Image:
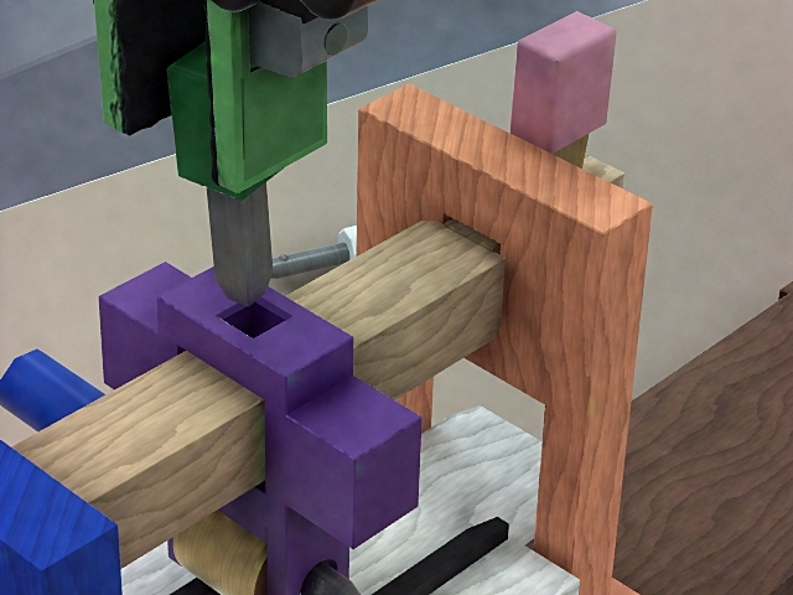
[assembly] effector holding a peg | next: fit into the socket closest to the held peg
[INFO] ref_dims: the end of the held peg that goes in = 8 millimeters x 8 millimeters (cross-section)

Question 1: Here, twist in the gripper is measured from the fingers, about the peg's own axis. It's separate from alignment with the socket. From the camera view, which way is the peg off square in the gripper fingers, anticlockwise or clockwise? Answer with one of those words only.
anticlockwise

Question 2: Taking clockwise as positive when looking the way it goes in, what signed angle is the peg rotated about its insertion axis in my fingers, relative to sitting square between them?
-7°

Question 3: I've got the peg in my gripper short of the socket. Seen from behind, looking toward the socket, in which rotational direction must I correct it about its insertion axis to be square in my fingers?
Clockwise

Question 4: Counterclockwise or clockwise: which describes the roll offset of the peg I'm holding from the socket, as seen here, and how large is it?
Counterclockwise, 9°.

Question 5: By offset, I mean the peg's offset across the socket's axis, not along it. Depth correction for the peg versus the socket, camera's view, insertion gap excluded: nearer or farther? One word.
farther

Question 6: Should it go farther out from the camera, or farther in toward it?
Farther out from the camera, 1.5 mm.

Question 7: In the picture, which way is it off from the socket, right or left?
left

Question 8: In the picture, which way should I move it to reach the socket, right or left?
right

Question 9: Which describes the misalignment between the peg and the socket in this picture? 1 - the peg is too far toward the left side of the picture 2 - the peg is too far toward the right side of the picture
1

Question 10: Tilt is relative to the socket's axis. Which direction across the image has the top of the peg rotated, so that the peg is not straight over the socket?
Left
